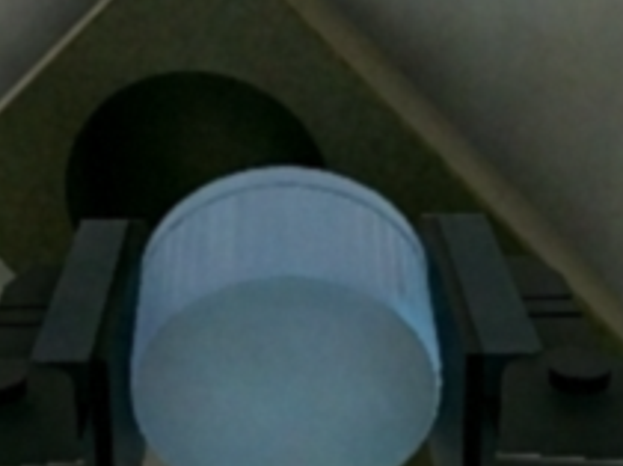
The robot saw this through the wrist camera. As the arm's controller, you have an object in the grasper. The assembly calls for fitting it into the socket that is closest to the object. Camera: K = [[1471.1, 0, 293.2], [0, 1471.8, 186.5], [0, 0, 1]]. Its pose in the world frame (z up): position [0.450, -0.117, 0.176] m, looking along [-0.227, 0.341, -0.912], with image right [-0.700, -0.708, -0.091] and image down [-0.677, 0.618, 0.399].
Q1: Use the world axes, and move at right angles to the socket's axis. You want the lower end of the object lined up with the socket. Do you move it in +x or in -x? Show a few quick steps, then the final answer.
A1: Move right ≈ -12.3 mm, along [-0.87, -0.50, 0.00]
Move away from the camera ≈ 3.9 mm, along [-0.50, 0.87, 0.00]
x: -12.3 × -0.87 + 3.9 × -0.5 = 8.8 mm
Final answer: +x

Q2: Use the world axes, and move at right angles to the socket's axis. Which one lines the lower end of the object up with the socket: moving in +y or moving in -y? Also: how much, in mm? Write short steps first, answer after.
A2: Move right ≈ -12.3 mm, along [-0.87, -0.50, 0.00]
Move away from the camera ≈ 3.9 mm, along [-0.50, 0.87, 0.00]
y: -12.3 × -0.5 + 3.9 × 0.87 = 9.5 mm
Final answer: +y, 9.5 mm

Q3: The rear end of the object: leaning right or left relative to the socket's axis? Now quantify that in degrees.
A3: right, 8 deg

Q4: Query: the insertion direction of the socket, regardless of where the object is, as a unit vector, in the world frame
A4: [0.00, 0.00, -1.00]

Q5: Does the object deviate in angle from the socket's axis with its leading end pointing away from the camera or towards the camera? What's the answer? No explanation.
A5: towards

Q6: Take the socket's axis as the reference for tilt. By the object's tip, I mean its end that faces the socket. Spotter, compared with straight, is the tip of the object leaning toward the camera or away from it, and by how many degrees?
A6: Toward the camera, 7°

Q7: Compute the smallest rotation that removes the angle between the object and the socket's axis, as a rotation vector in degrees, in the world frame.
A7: [2, 11, 0]

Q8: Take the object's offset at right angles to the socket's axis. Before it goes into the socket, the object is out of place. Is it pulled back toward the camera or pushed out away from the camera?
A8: Pulled back

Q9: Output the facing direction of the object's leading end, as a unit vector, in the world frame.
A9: [0.19, -0.04, -0.98]
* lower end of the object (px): (284, 288)
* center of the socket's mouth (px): (197, 198)
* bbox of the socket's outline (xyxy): [65, 70, 331, 316]
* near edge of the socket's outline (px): (230, 76)
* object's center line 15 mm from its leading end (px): (285, 380)
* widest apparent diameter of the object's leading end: 288 px
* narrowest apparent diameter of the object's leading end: 231 px
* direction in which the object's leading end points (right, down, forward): [-0.02, -0.54, 0.84]
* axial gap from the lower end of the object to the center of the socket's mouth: 23.2 mm
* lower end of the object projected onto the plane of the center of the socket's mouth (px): (302, 198)
